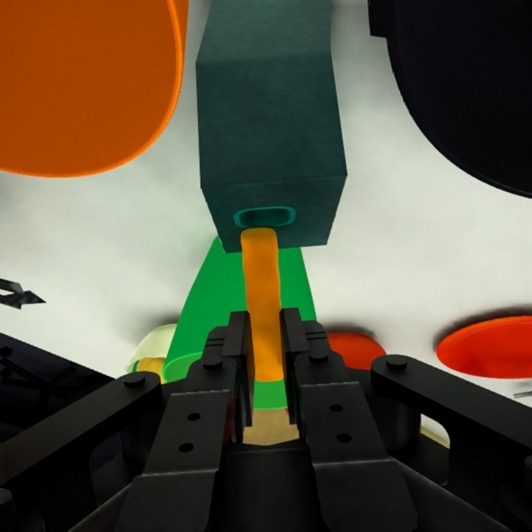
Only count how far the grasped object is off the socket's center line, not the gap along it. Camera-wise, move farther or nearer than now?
Nearer
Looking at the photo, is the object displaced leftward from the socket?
Yes
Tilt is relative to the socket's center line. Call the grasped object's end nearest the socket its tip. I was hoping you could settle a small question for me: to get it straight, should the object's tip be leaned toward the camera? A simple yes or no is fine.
No
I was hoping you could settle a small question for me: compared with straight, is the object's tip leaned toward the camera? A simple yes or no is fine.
Yes
